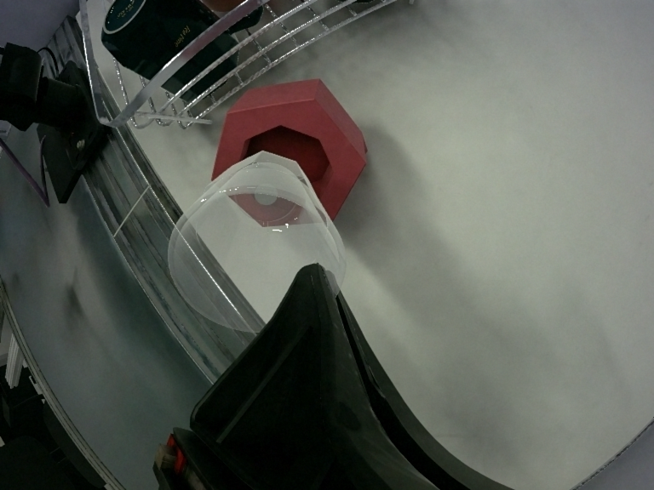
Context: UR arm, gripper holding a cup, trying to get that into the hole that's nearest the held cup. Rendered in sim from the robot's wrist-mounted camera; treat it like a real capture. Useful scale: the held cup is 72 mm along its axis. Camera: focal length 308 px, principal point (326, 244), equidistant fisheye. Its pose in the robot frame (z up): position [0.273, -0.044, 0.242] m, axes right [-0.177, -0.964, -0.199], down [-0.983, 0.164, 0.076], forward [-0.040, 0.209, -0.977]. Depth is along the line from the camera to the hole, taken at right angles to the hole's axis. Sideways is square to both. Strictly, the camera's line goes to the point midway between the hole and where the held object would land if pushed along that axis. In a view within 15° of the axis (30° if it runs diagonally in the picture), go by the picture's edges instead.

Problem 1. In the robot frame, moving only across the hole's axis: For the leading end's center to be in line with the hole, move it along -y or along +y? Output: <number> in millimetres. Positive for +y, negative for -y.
-10.4

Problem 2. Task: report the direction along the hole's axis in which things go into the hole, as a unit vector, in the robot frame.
[0.65, 0.00, -0.76]

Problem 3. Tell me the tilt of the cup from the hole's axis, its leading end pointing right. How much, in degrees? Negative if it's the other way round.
-4.2

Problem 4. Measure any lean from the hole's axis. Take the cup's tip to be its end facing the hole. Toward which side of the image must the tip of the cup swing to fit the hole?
Right

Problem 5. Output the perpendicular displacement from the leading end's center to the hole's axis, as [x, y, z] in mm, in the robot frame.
[3.5, -10.4, 3.0]

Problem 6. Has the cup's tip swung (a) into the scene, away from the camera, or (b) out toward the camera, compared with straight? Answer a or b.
a

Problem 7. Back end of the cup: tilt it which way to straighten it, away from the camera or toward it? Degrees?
Away from the camera, 13.5°

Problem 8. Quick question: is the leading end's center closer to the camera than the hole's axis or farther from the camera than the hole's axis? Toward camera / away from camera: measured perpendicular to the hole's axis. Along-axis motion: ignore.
Farther

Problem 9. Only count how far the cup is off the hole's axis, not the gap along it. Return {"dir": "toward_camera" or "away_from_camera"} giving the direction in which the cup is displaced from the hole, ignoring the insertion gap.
{"dir": "away_from_camera"}

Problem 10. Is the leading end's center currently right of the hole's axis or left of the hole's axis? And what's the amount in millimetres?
5.8 mm left

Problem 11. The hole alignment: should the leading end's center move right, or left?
Right

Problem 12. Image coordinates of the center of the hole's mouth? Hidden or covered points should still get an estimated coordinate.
(283, 171)

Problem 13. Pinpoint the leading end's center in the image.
(266, 192)

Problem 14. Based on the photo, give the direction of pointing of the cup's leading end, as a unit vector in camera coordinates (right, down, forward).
[-0.11, -0.54, 0.83]

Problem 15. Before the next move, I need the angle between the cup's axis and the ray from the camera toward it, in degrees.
23.2

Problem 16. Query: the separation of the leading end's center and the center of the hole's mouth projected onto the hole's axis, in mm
10.6

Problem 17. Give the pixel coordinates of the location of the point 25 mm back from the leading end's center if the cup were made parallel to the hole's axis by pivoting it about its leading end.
(256, 221)

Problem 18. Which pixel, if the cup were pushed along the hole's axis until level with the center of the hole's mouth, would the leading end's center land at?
(269, 182)
